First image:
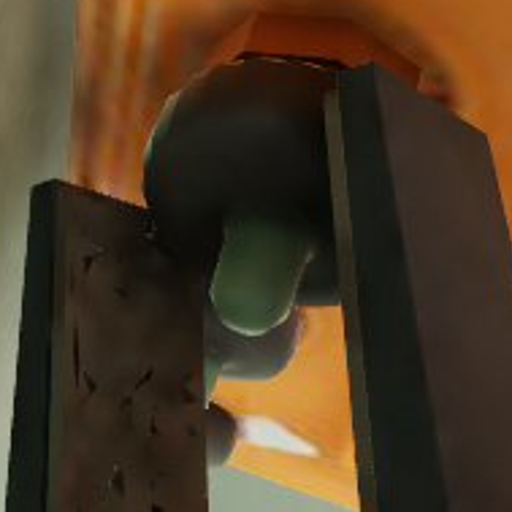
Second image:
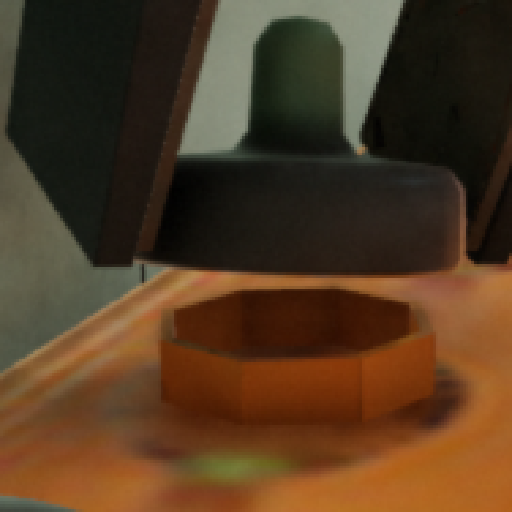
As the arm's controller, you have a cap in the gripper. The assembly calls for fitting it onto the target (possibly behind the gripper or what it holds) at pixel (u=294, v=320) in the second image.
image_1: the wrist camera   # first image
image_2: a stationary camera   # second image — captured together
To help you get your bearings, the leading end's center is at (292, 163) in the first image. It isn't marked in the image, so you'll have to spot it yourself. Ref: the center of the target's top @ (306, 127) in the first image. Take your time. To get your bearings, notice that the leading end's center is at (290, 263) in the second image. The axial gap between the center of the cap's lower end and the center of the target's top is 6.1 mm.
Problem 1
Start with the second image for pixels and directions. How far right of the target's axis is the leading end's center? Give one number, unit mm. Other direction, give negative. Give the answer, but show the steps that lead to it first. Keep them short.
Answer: Leading end at (290, 263), target at (294, 320)
Gap along the axis ≈ 6.1 mm
Pushed straight on, it lands at (291, 320)
Its miss has a component of 2.9 px left
Scale that way ≈ 9.46 px/mm
Offset = 2.9 / 9.46 = 0.3 mm
So: -0.3

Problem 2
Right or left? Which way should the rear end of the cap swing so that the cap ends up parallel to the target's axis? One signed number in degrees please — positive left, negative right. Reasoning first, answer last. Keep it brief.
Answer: Leading end at (290, 263)
20 mm back along its center line: (298, 66)
If it were straight, that would be at (288, 68)
The difference has a component of 9.9 px right
At about 9.88 px/mm, that's 9.9 / 9.88 = 1.0 mm
Its rear end leans asin(1.0 / 20) = 3° that way, so its leading end points left
So: 3

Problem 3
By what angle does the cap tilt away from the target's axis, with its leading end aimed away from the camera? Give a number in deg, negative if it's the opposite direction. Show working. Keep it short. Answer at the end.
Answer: If it were straight, the cap would be seen about 76° from end-on
It's seen about 86° from end-on
Its rear end leans 86 - 76 = 10° away from the camera, so its leading end points toward the camera
So: -10
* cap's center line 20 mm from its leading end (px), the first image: (253, 286)
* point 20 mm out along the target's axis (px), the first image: (265, 258)
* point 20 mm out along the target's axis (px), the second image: (292, 129)
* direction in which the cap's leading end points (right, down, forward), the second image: [-0.04, 0.98, 0.21]
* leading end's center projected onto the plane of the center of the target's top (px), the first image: (303, 126)
